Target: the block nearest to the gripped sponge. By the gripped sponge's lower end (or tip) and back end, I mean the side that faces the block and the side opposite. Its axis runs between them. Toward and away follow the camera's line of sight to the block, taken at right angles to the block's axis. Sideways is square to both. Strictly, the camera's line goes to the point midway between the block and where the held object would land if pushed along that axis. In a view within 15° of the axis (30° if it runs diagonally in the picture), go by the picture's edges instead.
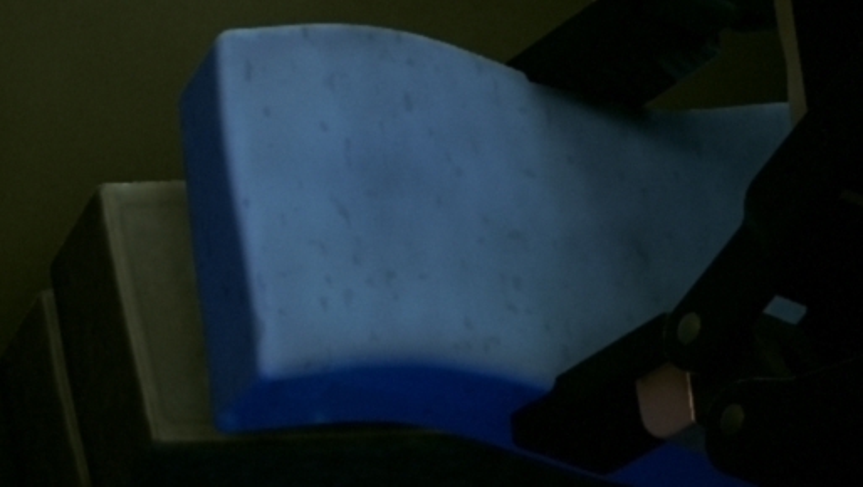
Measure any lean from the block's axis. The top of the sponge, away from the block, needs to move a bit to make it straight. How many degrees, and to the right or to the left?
2.1° to the left
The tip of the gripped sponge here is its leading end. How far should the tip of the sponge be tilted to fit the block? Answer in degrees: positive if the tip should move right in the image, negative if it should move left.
+2.1°
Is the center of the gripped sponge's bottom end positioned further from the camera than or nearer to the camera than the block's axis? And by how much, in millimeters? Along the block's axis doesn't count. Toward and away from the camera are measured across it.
nearer, 1.5 mm
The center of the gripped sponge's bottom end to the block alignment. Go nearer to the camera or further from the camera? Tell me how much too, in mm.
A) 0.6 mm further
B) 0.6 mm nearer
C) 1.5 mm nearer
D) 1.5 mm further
D
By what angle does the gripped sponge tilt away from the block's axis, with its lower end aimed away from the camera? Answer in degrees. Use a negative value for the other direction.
-2.2
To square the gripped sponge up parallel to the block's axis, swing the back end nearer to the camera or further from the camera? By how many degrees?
nearer, 2.2°
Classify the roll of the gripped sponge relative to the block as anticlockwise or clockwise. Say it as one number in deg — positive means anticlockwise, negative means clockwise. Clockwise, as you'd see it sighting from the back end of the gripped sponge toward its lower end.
-9.1
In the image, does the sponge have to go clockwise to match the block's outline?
No.
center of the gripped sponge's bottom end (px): (497, 295)
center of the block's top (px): (475, 302)
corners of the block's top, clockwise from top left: (93, 177), (764, 166), (842, 423), (151, 455)
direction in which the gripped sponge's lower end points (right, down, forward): [-0.38, 0.50, 0.78]
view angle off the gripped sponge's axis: 39.5°
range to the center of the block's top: 63.1 cm
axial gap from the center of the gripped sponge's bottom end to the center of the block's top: 7.2 mm
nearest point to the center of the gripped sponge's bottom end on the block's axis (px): (491, 281)
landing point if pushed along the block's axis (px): (481, 315)
